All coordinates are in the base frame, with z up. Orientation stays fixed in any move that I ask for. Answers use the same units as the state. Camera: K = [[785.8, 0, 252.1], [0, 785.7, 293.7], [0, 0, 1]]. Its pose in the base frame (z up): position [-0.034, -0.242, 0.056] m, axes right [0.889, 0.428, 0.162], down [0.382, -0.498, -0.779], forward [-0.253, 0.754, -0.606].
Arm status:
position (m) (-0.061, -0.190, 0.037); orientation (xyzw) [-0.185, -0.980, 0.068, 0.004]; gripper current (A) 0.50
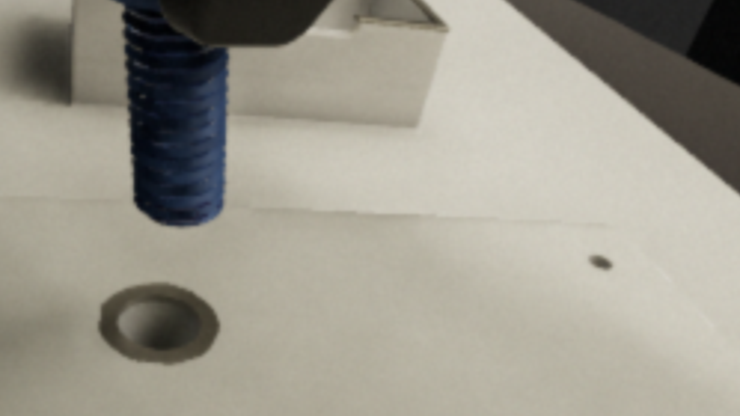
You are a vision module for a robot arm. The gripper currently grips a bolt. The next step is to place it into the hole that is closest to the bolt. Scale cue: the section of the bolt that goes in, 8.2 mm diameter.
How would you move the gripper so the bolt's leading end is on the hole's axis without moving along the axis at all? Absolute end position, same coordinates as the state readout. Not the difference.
(-0.062, -0.189, 0.037)
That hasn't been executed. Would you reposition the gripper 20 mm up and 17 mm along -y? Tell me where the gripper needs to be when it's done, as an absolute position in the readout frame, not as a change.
(-0.061, -0.207, 0.057)
